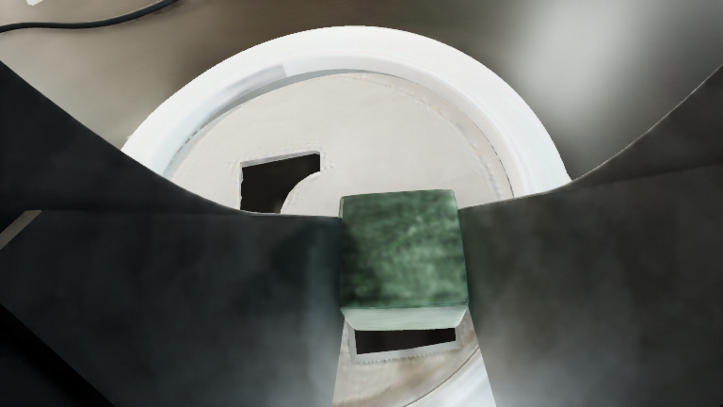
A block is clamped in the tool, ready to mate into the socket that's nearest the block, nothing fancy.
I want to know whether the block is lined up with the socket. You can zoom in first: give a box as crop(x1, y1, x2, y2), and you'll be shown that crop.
crop(320, 150, 550, 380)
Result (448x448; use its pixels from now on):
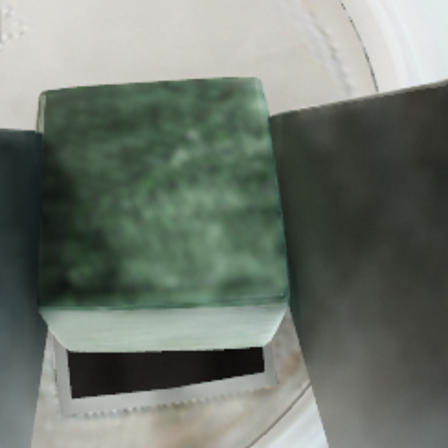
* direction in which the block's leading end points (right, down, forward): [0.12, 0.45, 0.88]
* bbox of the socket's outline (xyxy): [36, 186, 284, 420]
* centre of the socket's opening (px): (152, 297)
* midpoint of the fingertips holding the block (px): (149, 153)
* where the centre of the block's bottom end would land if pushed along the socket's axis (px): (162, 279)
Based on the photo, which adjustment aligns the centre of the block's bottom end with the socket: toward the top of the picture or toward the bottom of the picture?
down
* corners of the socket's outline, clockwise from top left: (36, 219), (235, 186), (284, 385), (60, 420)
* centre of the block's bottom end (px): (160, 253)
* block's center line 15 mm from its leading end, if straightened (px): (159, 224)
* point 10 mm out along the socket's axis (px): (151, 284)
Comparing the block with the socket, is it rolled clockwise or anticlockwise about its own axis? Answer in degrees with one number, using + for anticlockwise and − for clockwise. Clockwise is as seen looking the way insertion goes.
-7.5
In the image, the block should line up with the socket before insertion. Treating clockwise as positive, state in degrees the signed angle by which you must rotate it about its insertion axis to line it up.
-7.5°
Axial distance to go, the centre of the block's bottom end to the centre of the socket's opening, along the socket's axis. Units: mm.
Unclear from nearly end-on: probably 8 to 23 mm. A side view would help.
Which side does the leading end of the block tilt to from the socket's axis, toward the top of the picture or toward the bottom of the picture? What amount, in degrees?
down, 1.3°
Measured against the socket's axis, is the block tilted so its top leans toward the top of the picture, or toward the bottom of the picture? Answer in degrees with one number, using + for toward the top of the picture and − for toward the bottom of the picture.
1.3
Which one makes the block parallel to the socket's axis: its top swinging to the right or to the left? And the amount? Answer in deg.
right, 0.9°
